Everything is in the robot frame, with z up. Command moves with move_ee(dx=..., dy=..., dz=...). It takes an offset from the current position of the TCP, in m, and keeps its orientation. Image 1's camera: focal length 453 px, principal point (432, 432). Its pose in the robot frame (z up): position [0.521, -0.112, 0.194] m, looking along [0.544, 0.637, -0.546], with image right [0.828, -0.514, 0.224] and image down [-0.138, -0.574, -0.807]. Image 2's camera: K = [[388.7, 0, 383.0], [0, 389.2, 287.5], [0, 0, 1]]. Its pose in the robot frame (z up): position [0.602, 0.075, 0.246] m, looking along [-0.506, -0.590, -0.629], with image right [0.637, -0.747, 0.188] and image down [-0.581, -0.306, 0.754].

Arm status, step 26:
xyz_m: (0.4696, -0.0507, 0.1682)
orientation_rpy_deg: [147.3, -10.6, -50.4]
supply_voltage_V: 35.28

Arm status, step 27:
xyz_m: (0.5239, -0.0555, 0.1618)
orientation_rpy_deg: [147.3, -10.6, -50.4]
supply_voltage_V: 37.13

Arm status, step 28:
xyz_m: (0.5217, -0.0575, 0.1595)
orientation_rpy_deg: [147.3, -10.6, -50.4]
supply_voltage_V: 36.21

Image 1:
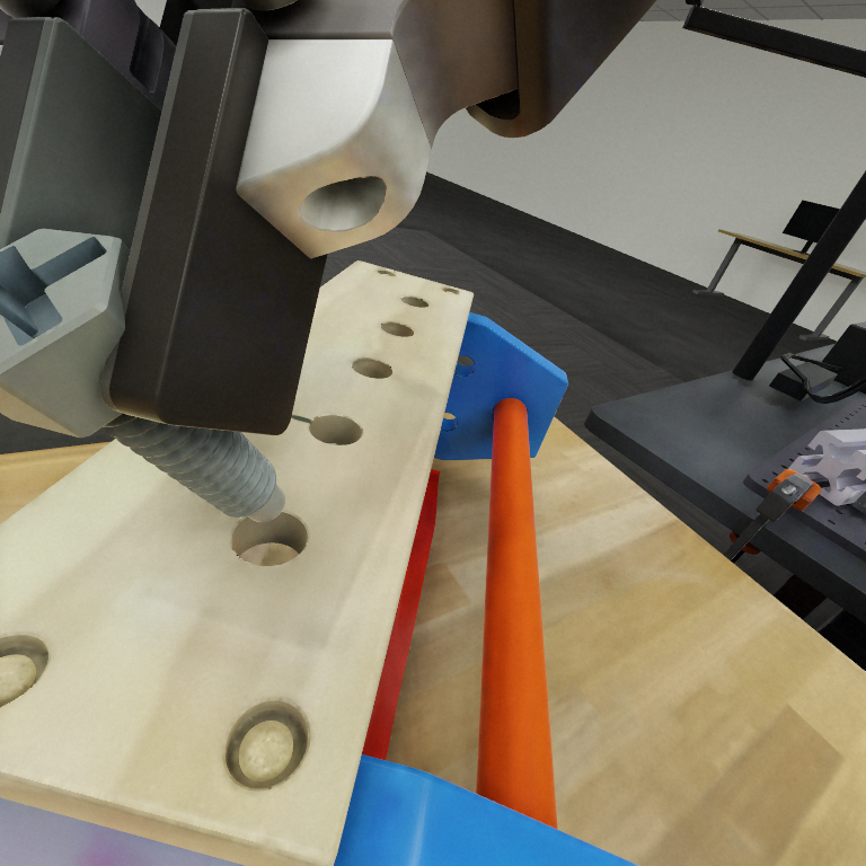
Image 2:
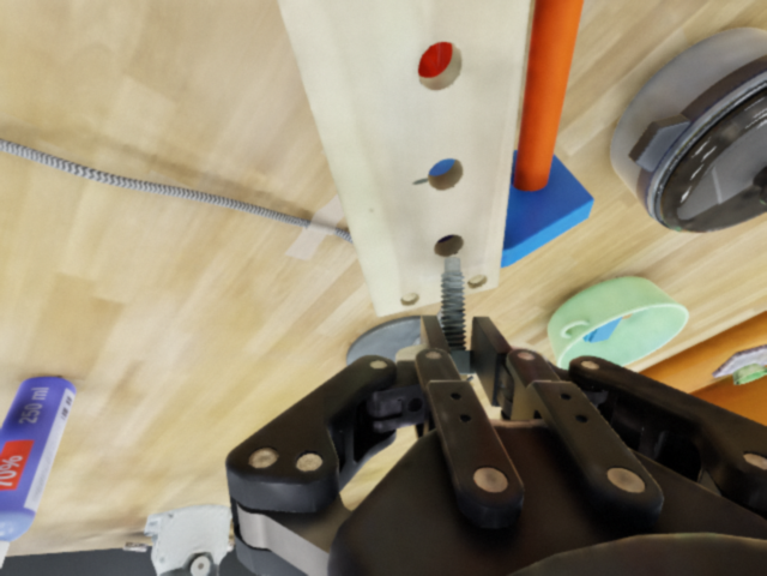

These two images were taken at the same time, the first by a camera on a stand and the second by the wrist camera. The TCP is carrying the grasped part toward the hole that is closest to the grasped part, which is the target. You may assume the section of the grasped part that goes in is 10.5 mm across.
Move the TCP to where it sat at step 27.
move_ee(dx=0.0022, dy=0.0020, dz=0.0023)
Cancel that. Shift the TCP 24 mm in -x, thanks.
move_ee(dx=-0.0240, dy=0.0000, dz=0.0000)
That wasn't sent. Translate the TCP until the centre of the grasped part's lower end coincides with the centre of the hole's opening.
move_ee(dx=0.0006, dy=-0.0007, dz=-0.0081)
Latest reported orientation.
[147.3, -10.6, -50.4]
